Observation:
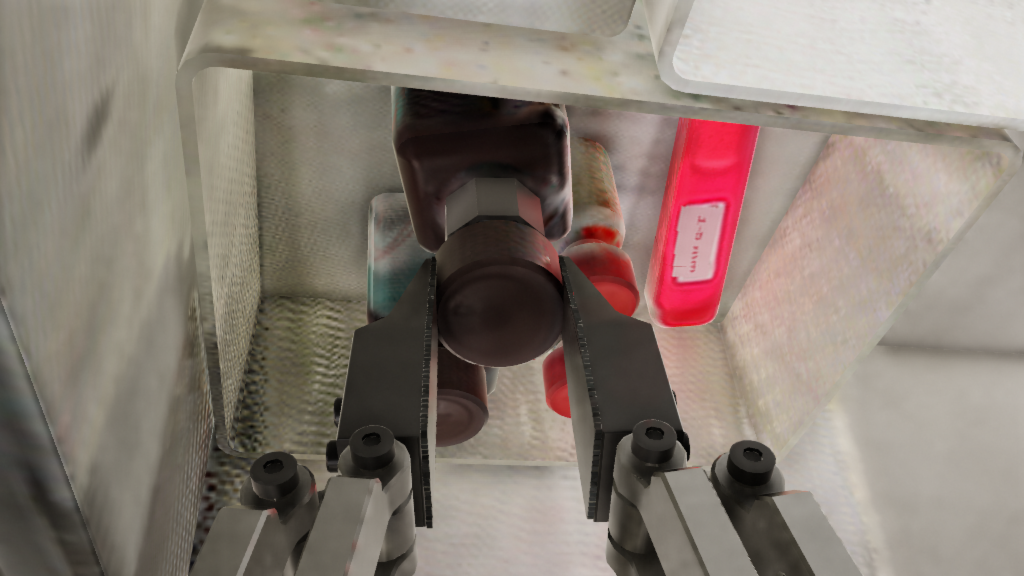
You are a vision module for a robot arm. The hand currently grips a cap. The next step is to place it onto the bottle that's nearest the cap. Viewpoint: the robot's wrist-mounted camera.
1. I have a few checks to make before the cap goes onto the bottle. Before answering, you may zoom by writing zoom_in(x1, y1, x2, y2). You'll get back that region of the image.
zoom_in(400, 140, 630, 370)
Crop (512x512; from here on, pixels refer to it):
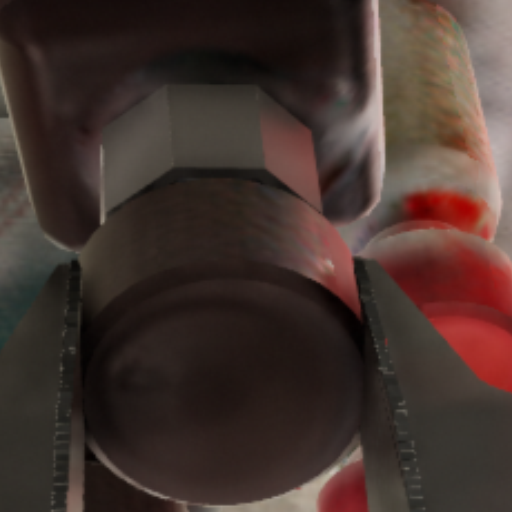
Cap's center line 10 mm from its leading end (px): (219, 362)
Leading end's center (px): (214, 299)
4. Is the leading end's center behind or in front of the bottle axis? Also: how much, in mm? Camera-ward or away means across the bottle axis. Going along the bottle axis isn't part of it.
2 mm in front
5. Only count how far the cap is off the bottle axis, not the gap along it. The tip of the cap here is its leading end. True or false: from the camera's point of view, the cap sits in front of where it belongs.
True
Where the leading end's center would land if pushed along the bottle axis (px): (208, 230)
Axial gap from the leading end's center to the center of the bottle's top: 9 mm
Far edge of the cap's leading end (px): (224, 414)
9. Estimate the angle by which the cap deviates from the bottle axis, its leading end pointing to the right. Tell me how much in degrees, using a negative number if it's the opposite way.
0
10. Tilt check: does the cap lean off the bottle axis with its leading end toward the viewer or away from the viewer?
Away
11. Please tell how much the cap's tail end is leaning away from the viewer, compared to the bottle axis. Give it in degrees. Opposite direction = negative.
-14
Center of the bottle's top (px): (212, 245)
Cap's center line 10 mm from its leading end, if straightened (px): (221, 382)
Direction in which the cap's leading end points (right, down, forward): [-0.06, -0.58, 0.81]
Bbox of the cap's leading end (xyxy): [68, 173, 359, 414]
